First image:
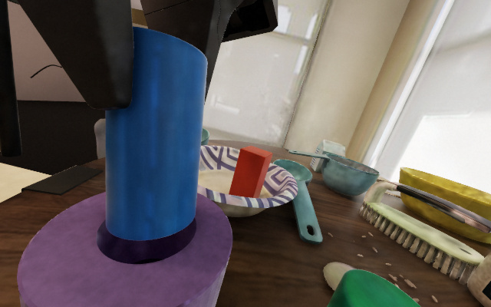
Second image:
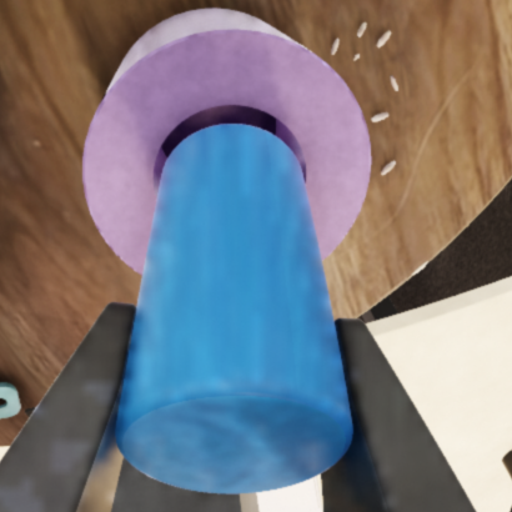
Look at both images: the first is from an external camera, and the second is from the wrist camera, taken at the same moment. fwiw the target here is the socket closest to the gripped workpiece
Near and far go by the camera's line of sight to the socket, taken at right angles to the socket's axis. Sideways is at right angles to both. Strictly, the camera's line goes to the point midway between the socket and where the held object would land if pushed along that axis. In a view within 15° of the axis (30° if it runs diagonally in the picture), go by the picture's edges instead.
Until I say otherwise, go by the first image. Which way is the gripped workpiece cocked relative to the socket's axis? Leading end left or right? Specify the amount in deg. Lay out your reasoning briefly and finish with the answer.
Leading end at [155, 216]
50 mm back along its center line: [160, 81]
If it were straight, that would be at [173, 81]
The difference has a component of 13.8 px left
At about 3.48 px/mm, that's 13.8 / 3.48 = 4.0 mm
Its rear end leans asin(4.0 / 50) = 5° that way, so its leading end points right
Answer: Right, 5°
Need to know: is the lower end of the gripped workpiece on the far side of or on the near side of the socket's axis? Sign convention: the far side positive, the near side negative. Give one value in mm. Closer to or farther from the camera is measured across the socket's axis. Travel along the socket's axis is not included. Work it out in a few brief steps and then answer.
The first image: leading end at [155, 216], socket at [152, 225]
The second image: leading end at [232, 184], socket at [230, 179]
Let g be the gap along the axis, d the offset away from the first image's camera, and s the offset to the right in the first image
s ≈ 0.5 mm
In the first image it looks 2.9 mm out along the axis: 0.76 g + 0.65 d = 2.9
In the second image it looks 0.0 mm across the axis (right is positive): -0.92 d - 0.4 s = 0.0
Solving: g = 4.0 mm, d = -0.2 mm
Answer: -0.2
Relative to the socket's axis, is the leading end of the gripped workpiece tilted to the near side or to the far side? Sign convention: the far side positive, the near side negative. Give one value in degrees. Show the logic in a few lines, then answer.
If it were straight, the gripped workpiece would be seen about 51° from end-on
It's seen about 61° from end-on
Its rear end leans 61 - 51 = 10° to the far side, so its leading end points to the near side
Answer: -10
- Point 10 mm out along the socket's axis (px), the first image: [155, 203]
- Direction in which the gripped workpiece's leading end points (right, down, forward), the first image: [-0.11, 0.98, 0.15]
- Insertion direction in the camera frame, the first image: [-0.25, 0.93, 0.27]
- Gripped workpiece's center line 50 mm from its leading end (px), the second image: [236, 389]
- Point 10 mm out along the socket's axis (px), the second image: [235, 199]
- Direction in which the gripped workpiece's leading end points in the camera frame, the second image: [0.03, -0.57, 0.82]
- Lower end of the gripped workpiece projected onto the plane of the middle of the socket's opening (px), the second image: [230, 177]
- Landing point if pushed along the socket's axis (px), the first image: [154, 225]
